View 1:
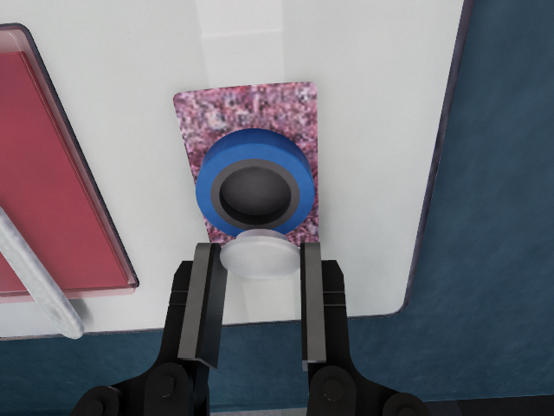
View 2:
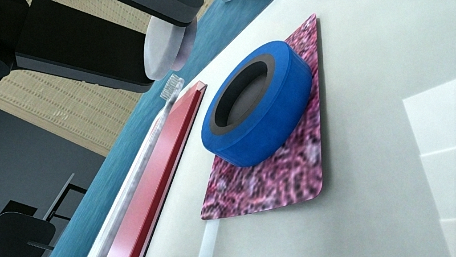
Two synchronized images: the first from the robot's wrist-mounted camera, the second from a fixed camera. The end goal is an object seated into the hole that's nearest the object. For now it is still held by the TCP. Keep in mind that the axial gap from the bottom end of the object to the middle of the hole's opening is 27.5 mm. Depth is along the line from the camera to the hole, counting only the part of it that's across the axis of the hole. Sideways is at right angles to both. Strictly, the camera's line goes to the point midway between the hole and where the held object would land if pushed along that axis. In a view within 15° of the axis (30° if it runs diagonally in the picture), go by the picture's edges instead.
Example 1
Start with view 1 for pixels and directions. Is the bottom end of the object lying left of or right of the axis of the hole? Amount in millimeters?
3 mm right
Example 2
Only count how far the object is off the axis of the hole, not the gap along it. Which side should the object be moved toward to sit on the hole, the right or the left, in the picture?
left
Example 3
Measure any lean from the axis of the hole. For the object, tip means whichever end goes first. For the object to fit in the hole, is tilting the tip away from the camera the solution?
Yes
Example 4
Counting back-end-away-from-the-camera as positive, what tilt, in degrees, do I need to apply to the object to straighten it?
-20 degrees
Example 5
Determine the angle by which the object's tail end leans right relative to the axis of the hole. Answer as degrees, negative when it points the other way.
-1
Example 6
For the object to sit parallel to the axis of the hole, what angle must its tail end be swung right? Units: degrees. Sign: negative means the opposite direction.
1
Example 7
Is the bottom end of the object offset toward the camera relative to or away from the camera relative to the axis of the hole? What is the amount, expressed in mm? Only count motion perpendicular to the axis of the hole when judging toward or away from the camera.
0 mm
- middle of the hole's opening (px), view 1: (255, 197)
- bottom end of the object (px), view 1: (262, 241)
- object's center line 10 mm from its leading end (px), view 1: (260, 267)
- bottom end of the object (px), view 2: (183, 42)
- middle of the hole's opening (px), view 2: (238, 93)
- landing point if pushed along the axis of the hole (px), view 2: (244, 89)
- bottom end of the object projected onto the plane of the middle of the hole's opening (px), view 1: (263, 197)
